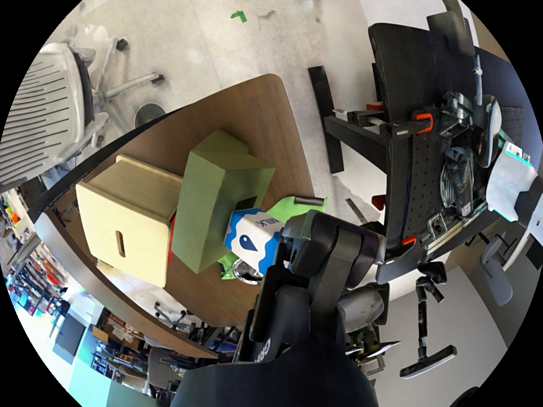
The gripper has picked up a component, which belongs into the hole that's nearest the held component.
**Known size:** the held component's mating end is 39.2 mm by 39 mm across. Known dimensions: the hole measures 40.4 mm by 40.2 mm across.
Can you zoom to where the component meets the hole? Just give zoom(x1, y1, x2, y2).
zoom(190, 170, 300, 280)
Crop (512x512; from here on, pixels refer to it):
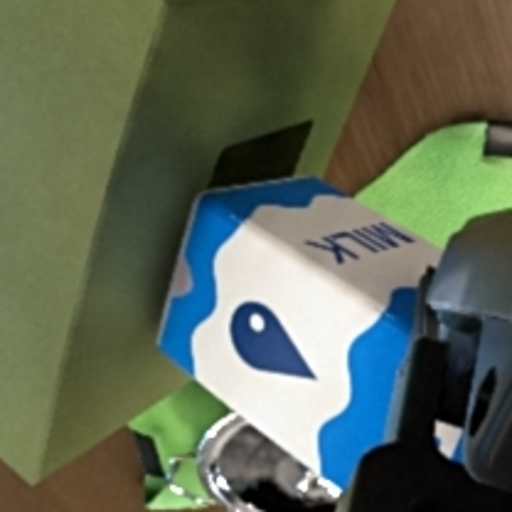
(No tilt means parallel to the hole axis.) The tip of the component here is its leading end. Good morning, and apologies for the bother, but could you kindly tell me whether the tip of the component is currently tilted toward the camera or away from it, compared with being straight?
Away
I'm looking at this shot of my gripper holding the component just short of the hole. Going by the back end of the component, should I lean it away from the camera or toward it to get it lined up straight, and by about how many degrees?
Away from the camera, 12°
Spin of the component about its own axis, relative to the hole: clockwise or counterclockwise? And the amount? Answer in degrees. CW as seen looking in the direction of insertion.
clockwise, 2°
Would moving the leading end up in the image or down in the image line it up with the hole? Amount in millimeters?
up, 10.8 mm
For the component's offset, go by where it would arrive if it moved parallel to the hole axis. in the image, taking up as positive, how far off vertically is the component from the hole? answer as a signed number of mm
-10.8 mm
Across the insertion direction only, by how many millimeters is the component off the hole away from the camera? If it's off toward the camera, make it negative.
-2.8 mm
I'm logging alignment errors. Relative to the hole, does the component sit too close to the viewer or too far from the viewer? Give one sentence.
It sits too close to the viewer.
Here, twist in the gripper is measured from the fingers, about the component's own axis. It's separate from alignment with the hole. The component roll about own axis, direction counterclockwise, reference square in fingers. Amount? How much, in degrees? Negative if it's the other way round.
2
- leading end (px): [229, 257]
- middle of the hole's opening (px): [243, 208]
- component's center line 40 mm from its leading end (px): [368, 350]
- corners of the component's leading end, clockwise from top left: [189, 190], [304, 173], [262, 310], [150, 346]
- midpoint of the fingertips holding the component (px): [435, 384]
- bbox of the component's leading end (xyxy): [150, 173, 304, 346]
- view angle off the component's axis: 57°
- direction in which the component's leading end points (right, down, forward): [-0.78, -0.41, 0.47]
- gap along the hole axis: 4.5 mm
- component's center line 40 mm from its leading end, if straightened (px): [379, 354]
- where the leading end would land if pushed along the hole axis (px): [214, 246]
